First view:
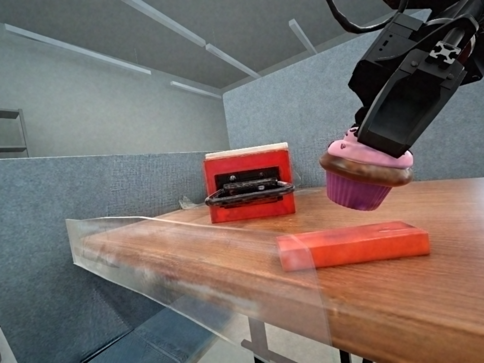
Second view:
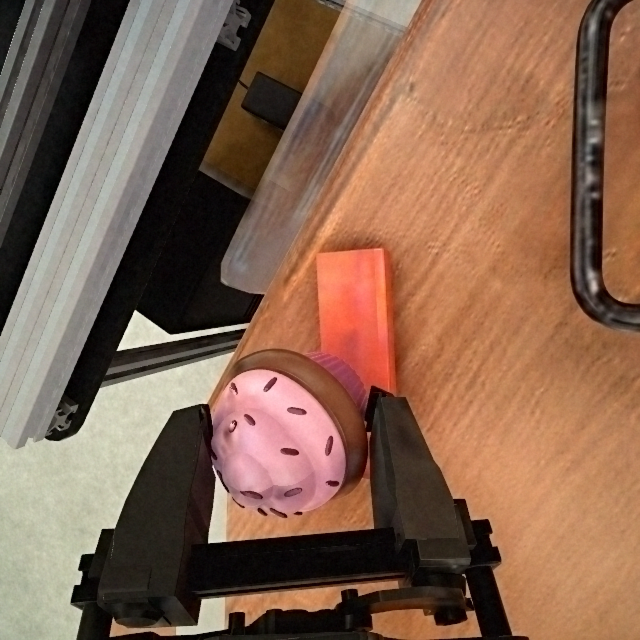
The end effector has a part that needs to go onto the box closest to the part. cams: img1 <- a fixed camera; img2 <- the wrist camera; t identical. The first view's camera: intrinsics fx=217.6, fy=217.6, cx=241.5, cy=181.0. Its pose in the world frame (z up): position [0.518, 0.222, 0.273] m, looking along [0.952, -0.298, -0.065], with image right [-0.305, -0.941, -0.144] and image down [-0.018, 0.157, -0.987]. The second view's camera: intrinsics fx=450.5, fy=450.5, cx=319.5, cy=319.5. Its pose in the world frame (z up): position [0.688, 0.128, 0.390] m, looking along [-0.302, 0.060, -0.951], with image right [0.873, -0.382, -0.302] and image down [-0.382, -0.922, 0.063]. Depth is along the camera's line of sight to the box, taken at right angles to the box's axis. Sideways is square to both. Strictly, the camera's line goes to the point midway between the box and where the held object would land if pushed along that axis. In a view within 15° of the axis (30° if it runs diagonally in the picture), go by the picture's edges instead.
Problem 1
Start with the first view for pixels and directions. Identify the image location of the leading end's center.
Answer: (350, 201)
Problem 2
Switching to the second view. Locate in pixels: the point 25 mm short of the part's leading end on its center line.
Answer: (290, 427)
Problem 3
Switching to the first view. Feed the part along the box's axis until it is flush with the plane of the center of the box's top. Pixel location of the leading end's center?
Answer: (354, 235)
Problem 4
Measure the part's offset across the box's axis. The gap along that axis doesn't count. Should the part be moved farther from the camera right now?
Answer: Yes
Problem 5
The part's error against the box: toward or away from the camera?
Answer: Toward
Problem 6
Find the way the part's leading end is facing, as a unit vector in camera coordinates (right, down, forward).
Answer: [-0.11, 0.95, 0.31]
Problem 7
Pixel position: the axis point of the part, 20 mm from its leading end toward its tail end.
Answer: (359, 172)
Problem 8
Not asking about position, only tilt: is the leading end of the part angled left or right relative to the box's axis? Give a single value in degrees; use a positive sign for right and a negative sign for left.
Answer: -19
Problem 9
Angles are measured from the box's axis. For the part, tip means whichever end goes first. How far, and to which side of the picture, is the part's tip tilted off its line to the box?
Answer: 19° to the left
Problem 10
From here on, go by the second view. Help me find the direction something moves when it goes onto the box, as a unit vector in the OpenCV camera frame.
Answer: [0.30, -0.06, 0.95]
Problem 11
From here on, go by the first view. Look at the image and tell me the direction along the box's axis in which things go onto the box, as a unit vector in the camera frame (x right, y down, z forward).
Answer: [0.14, 0.99, 0.07]
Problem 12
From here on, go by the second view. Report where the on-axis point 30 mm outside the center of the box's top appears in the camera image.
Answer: (334, 380)
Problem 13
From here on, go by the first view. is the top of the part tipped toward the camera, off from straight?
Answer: yes
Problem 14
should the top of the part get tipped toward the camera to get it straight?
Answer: no
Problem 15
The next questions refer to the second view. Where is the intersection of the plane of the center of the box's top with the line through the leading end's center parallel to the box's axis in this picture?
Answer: (345, 378)
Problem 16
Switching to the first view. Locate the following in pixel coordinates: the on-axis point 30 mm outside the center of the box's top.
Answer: (339, 191)
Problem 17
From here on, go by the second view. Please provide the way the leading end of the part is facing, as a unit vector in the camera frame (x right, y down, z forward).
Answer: [0.49, -0.32, 0.81]
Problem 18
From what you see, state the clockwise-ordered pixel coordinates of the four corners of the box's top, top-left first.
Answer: (314, 252), (384, 246), (395, 482), (327, 477)
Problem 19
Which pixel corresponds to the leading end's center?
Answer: (329, 390)
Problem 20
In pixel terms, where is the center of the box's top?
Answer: (354, 366)
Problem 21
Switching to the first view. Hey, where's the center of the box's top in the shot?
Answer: (344, 234)
